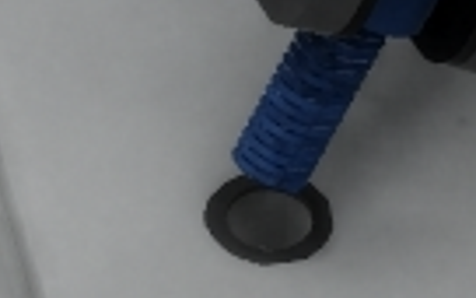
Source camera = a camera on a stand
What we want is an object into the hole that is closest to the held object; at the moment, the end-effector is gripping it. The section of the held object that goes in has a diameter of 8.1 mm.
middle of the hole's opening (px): (269, 216)
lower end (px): (266, 171)
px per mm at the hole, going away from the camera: 7.4
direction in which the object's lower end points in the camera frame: [-0.40, 0.82, 0.40]
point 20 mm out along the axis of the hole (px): (279, 77)
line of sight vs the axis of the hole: 41°
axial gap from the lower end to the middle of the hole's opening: 6.4 mm
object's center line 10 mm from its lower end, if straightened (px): (271, 101)
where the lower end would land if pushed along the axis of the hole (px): (263, 214)
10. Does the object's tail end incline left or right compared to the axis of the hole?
right
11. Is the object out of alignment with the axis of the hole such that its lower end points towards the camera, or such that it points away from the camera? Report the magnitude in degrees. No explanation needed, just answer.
20° towards
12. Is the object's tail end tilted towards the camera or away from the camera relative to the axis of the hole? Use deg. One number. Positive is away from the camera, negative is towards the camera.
20
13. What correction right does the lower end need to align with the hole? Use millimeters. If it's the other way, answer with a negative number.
0.6
